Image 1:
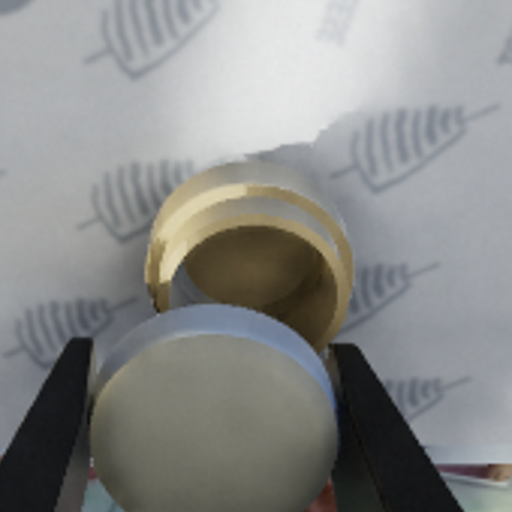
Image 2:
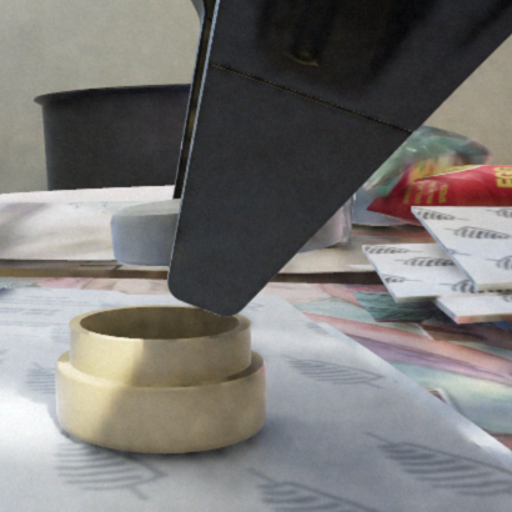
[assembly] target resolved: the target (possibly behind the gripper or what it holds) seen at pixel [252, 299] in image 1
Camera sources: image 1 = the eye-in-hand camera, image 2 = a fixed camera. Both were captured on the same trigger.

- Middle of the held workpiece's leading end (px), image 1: (212, 409)
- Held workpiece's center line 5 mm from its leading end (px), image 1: (212, 430)
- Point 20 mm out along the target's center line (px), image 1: (261, 376)
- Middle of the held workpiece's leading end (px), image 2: (225, 247)
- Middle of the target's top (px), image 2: (159, 321)
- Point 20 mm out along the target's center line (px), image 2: (157, 214)
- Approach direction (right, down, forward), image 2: [0.02, 1.00, 0.07]
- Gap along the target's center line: 14.4 mm
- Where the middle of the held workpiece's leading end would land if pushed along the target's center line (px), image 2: (226, 328)
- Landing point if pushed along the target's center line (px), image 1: (211, 353)

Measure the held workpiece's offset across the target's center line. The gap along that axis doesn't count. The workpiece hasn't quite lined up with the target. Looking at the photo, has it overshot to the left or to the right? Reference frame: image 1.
It has overshot to the left.

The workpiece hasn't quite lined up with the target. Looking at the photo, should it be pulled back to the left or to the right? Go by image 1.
It should be pulled back to the right.

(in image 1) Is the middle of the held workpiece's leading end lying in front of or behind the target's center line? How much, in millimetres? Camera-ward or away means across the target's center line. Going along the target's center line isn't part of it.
11.1 mm behind

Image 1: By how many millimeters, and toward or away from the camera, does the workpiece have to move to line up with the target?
11.1 mm toward the camera.

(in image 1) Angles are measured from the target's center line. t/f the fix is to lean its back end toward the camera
false

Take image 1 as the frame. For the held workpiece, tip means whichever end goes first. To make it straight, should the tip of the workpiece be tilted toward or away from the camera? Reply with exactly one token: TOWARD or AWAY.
TOWARD

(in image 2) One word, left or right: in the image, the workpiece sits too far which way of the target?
right

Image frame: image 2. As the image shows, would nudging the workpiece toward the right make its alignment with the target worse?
Yes

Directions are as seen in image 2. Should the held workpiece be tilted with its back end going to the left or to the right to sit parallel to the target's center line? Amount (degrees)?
5° right
